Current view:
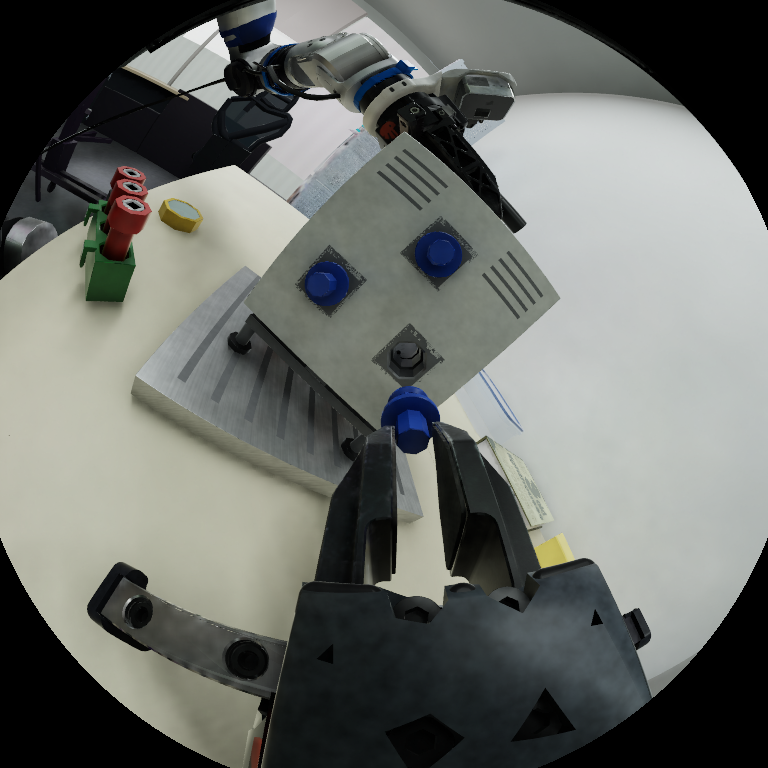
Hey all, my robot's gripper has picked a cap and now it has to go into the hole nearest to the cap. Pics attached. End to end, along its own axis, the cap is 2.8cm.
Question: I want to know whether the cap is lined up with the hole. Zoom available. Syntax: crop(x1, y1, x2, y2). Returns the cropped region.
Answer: crop(360, 310, 500, 450)
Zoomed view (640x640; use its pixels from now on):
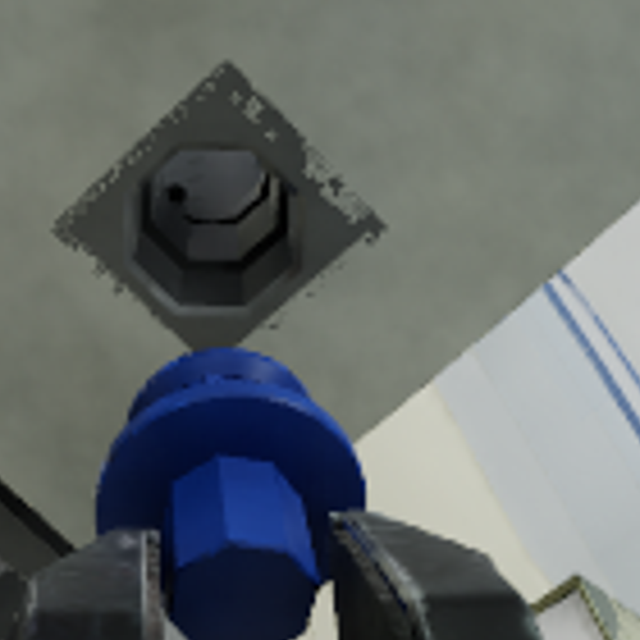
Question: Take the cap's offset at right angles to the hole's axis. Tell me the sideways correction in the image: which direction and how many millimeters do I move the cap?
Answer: Left, 1 mm
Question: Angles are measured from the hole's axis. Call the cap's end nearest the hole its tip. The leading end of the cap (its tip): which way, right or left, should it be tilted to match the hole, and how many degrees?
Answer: Right, 4.0°
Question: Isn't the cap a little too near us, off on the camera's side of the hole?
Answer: No
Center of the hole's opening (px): (213, 231)
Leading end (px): (220, 424)
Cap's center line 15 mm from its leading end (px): (231, 511)
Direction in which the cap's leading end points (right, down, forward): [0.01, -0.43, 0.90]
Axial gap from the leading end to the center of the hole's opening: 32 mm
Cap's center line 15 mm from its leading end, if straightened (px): (219, 500)
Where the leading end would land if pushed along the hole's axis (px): (221, 309)
